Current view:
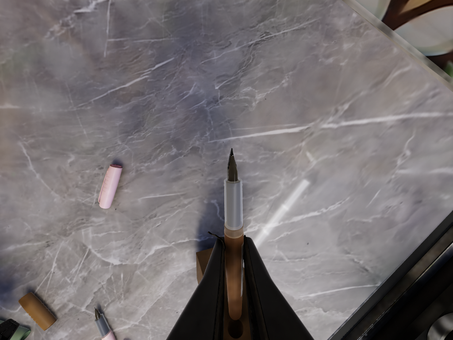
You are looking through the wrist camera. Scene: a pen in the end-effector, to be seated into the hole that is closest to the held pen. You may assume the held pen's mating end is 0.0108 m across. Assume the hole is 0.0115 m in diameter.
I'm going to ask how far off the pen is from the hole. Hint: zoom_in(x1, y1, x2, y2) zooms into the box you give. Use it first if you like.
zoom_in(160, 230, 270, 340)
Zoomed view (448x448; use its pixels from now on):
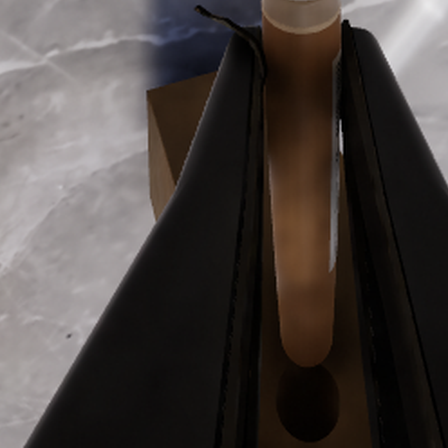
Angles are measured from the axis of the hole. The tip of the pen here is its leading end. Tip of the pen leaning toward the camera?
No
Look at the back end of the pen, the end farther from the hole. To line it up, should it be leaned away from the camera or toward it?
Away
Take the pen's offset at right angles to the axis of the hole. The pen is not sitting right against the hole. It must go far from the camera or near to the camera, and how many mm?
Near to the camera, by 7.2 mm.
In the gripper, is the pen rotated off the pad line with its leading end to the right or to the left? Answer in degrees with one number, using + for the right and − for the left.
0
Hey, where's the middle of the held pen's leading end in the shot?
x=306, y=338
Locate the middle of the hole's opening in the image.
x=307, y=398
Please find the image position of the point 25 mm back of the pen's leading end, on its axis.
x=305, y=245
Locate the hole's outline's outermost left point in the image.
x=275, y=396
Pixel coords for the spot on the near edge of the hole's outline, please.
x=307, y=442
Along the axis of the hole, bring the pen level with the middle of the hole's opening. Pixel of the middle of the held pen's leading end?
x=306, y=351
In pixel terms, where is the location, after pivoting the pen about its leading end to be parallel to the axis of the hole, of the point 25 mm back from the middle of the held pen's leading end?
x=306, y=218
